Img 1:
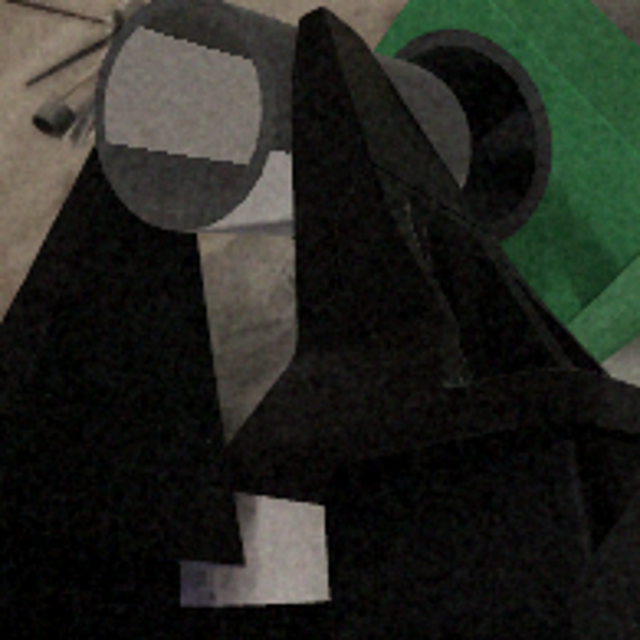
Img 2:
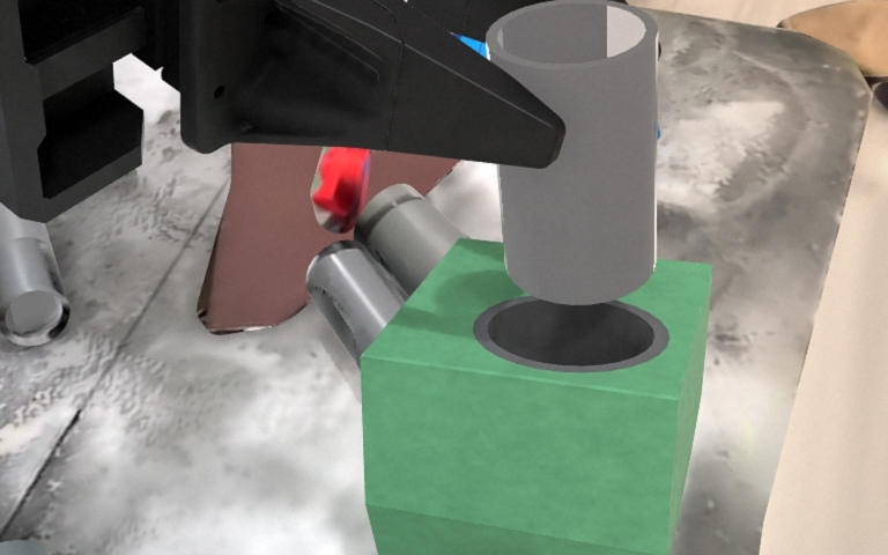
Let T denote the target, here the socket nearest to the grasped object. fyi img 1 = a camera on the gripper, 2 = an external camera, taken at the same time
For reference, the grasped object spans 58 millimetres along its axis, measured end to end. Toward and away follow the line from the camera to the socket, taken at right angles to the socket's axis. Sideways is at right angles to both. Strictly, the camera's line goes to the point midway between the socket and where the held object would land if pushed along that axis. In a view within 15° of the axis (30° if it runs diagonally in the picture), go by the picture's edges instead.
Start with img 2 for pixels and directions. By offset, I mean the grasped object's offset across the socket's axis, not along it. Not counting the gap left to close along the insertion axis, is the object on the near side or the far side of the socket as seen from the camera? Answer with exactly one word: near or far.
far
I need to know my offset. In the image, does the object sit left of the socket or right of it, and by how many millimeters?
Right of it, 1.5 mm
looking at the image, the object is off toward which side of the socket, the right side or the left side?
the right side
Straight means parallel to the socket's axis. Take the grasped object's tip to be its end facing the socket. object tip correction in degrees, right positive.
-4
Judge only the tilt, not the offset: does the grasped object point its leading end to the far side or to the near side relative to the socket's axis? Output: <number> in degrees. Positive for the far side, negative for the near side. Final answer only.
15
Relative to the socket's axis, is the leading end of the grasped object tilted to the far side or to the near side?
Far side
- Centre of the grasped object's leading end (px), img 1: (388, 148)
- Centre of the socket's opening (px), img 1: (453, 139)
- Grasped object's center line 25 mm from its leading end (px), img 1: (312, 135)
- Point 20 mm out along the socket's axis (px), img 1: (386, 148)
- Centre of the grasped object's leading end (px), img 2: (579, 261)
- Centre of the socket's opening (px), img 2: (570, 330)
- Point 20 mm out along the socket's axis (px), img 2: (573, 251)
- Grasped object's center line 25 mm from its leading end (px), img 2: (576, 169)
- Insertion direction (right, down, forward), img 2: [0.00, 0.92, 0.39]
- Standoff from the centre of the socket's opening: 17.2 mm
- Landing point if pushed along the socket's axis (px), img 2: (577, 328)
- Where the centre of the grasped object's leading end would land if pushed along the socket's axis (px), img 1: (446, 139)
